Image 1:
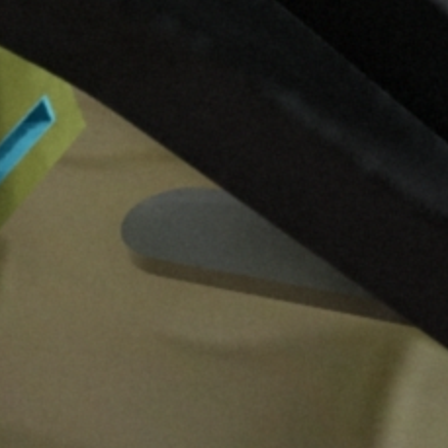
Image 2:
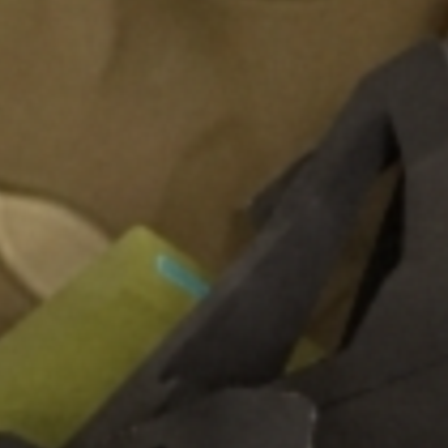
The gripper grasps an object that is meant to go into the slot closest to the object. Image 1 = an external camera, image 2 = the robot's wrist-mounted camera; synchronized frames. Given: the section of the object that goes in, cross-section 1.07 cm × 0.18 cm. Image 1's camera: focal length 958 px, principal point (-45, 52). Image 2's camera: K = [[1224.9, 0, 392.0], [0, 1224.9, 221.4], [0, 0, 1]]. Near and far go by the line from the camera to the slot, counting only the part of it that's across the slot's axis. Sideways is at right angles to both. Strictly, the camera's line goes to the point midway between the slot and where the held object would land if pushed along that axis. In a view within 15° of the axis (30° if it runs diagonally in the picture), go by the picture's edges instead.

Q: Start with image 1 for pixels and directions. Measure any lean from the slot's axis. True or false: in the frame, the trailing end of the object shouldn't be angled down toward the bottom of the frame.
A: True

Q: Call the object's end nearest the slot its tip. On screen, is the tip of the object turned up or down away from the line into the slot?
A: up

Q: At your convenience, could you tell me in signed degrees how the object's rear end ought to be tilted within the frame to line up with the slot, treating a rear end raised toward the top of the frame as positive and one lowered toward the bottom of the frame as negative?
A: +7°

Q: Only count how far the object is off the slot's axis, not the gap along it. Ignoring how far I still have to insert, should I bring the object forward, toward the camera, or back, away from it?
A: I should bring it forward.

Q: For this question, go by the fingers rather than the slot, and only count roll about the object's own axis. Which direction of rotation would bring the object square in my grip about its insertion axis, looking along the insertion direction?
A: Counterclockwise

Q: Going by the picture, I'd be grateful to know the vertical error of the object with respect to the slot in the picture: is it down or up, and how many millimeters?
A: Down, 7.6 mm
